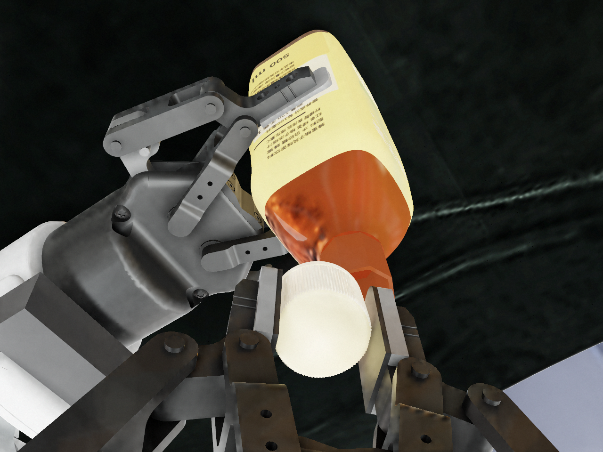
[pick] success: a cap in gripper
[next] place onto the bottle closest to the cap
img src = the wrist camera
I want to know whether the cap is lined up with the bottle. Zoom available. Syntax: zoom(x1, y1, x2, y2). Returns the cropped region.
zoom(130, 150, 420, 440)
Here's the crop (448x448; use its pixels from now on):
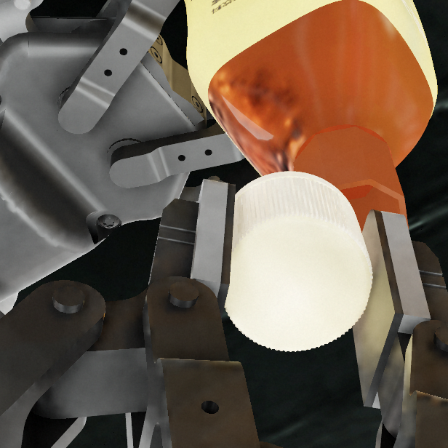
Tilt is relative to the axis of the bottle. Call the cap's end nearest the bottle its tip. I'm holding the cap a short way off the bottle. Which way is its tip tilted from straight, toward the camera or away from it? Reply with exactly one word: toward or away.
away
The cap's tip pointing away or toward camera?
away
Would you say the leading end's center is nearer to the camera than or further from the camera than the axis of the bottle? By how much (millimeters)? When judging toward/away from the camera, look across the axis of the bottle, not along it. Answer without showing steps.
Nearer, 4.1 mm
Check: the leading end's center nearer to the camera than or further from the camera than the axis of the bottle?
Nearer
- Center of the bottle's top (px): x=356, y=223
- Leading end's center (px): x=289, y=236
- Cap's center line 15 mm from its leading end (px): x=294, y=265
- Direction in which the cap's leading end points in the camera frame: [-0.04, -0.27, 0.96]
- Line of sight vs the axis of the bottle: 40 deg
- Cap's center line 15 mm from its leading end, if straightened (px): x=297, y=282
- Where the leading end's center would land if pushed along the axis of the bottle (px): x=287, y=223
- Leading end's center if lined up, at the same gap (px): x=360, y=236
